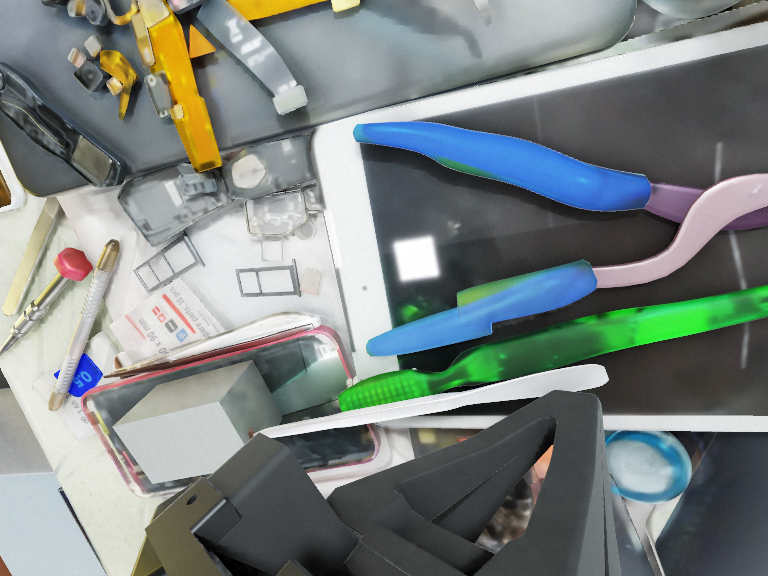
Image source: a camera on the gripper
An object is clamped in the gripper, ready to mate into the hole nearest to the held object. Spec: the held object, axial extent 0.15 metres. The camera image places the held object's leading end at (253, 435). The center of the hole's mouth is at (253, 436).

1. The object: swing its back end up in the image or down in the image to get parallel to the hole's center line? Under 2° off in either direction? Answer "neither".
neither

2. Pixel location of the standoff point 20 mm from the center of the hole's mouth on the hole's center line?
(290, 429)

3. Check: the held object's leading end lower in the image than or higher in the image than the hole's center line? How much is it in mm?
0 mm

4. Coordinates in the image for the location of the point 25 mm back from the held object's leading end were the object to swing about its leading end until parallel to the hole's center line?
(300, 426)

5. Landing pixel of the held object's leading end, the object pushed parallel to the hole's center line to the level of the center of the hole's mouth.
(249, 436)

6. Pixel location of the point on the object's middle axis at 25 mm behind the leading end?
(294, 428)

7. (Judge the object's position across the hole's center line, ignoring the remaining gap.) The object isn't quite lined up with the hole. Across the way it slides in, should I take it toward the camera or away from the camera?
away

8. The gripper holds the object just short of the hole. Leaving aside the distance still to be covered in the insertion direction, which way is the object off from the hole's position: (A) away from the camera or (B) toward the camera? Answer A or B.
B

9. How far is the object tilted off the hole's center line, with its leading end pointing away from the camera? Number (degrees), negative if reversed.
11

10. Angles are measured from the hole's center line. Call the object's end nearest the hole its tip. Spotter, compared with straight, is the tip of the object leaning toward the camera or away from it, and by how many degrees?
Away from the camera, 11°

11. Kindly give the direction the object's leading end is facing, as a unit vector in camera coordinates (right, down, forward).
[-0.84, 0.28, 0.46]
